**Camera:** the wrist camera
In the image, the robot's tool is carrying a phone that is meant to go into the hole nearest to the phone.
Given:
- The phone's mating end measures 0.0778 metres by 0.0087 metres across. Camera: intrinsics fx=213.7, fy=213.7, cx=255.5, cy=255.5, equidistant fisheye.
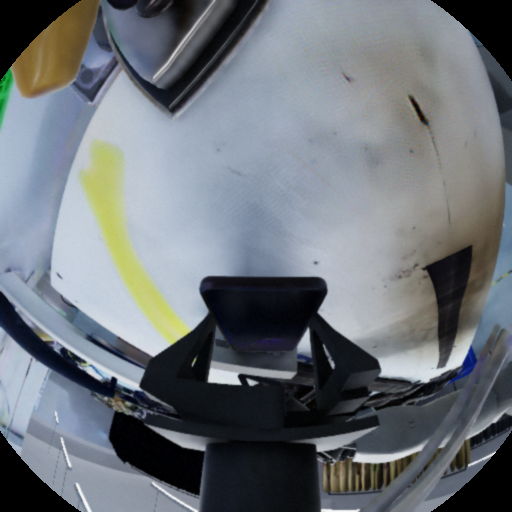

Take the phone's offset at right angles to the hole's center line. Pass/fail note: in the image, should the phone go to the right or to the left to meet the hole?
To the left
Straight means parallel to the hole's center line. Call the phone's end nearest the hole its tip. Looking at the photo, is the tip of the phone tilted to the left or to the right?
To the right.
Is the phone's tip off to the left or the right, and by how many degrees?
The right, 5.8°
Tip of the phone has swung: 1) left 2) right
2
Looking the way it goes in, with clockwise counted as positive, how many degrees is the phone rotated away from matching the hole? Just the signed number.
-4.8
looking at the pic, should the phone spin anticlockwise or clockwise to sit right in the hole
clockwise
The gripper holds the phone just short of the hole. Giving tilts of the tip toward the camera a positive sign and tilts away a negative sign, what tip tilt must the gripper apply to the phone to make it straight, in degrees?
+12.0°
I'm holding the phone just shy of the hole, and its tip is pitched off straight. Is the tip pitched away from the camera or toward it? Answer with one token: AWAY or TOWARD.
AWAY
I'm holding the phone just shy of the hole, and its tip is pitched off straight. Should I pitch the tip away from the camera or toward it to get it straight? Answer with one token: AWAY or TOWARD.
TOWARD
